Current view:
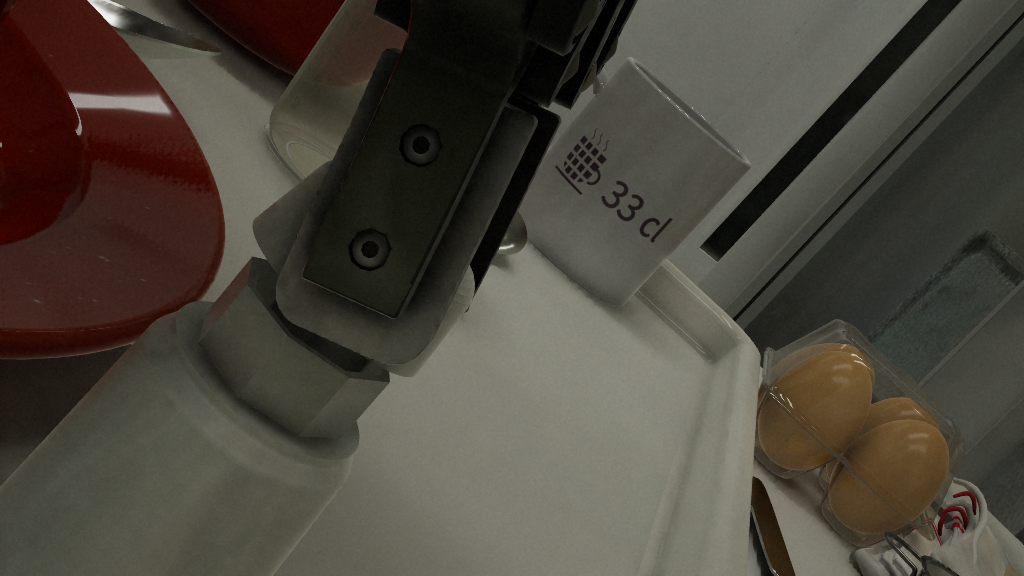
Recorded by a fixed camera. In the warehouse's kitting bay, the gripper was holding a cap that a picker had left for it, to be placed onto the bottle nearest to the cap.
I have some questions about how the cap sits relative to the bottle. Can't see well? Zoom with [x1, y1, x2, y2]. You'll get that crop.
[200, 150, 520, 470]
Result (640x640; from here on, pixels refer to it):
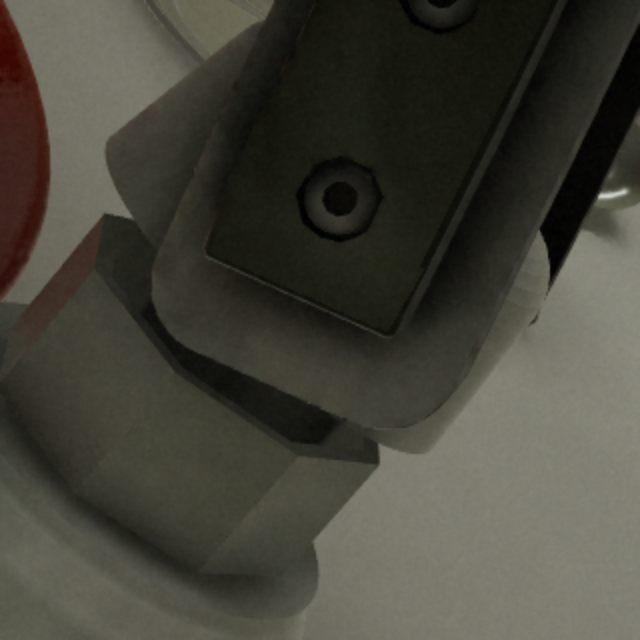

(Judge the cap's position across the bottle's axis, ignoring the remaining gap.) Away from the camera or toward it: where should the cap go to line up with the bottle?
Toward it

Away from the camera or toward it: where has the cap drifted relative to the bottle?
Away from it

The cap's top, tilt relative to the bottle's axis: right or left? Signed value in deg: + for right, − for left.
+4

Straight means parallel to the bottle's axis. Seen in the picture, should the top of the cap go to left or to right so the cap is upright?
left

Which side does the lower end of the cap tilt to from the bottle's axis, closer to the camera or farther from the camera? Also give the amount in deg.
Closer, 4°

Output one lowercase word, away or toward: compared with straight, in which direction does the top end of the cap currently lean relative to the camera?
away

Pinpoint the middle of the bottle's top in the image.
[241, 338]

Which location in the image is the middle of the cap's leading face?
[275, 291]

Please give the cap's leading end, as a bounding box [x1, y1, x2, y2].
[104, 132, 436, 453]

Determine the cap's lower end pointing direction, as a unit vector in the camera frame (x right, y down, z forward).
[-0.70, 0.69, 0.16]

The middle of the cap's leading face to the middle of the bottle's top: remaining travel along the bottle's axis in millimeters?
3 mm

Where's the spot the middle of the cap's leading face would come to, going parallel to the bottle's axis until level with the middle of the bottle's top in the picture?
[251, 319]

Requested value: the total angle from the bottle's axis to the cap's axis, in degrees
6°
